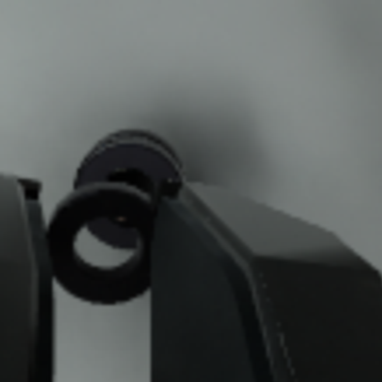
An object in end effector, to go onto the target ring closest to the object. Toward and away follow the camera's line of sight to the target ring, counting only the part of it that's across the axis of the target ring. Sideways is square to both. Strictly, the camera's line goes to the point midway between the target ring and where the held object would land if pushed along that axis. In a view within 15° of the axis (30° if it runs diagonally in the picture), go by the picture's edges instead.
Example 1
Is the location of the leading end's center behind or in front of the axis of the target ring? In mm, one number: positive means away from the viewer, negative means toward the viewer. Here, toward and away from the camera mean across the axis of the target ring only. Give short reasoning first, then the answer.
Leading end at (106, 238), target ring at (129, 198)
Gap along the axis ≈ 14.0 mm
Pushed straight on, it lands at (126, 195)
Its miss has a component of 1.5 px toward the viewer
Scale that way ≈ 11.28 px/mm
Offset = 1.5 / 11.28 = 0.1 mm
Answer: -0.1

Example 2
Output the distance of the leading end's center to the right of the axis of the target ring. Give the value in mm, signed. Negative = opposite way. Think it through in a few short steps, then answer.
Leading end at (106, 238), target ring at (129, 198)
Gap along the axis ≈ 14.0 mm
Pushed straight on, it lands at (126, 195)
Its miss has a component of 4.1 px to the left
Scale that way ≈ 11.74 px/mm
Offset = 4.1 / 11.74 = 0.3 mm
Answer: -0.3
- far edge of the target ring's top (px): (106, 246)
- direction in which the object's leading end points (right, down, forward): [0.05, -0.35, 0.94]
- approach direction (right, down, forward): [0.22, -0.23, 0.95]
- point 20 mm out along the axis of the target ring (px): (99, 263)
